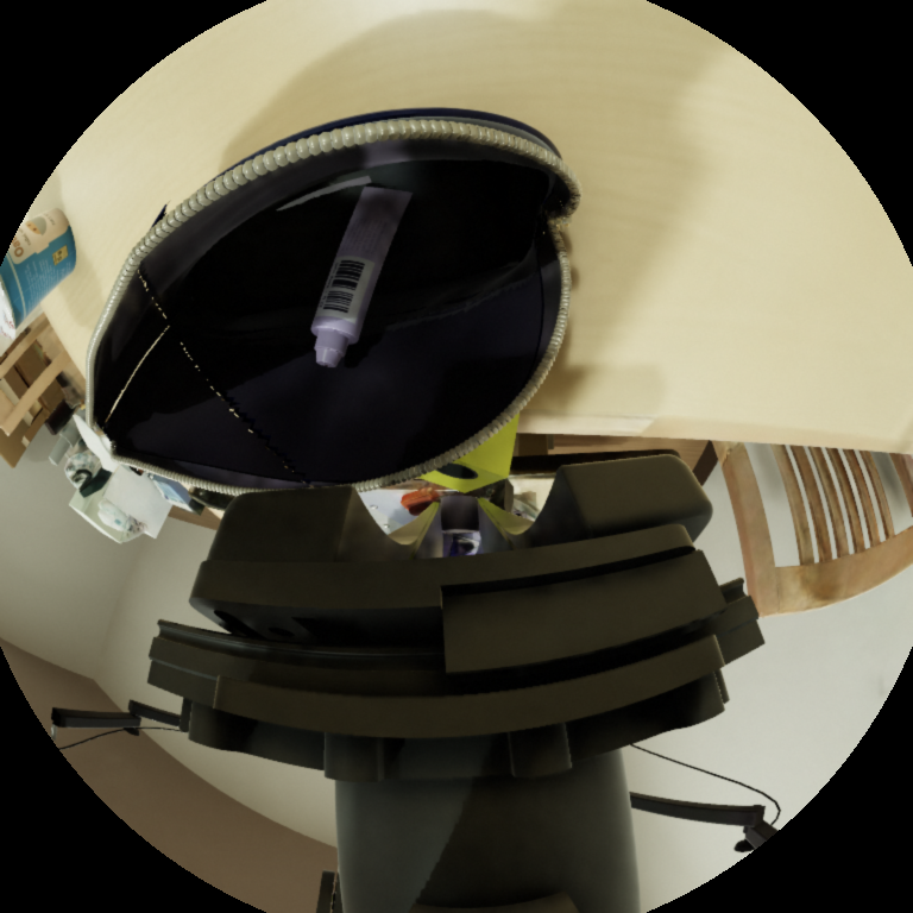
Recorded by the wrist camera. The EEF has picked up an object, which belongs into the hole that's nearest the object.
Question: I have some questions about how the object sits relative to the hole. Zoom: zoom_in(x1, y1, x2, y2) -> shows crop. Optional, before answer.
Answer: zoom_in(400, 450, 520, 570)
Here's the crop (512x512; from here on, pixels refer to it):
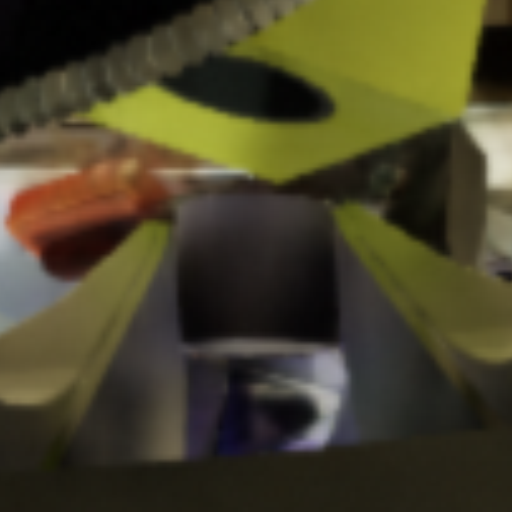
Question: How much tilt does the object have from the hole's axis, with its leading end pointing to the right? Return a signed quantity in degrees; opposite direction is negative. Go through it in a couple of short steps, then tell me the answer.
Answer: Leading end at (258, 211)
10 mm back along its center line: (257, 303)
If it were straight, that would be at (238, 300)
The difference has a component of 19.3 px to the right
At about 9.36 px/mm, that's 19.3 / 9.36 = 2.1 mm
Its tail end leans asin(2.1 / 10) = 12° that way, so its leading end points to the left
Final answer: -12
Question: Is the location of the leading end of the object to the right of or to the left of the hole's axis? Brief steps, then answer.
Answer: Leading end at (258, 211), hole at (237, 88)
Gap along the axis ≈ 11.7 mm
Pushed straight in, it lands at (282, 109)
Its miss has a component of 48.7 px to the right
Scale that way ≈ 9.14 px/mm
Offset = 48.7 / 9.14 = 5.3 mm
Final answer: right
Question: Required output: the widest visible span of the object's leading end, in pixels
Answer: 166 px
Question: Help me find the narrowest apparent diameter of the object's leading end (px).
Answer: 35 px
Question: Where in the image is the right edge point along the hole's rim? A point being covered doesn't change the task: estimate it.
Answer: (321, 108)
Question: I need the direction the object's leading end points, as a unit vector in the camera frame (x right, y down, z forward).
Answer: [0.02, -0.94, 0.33]
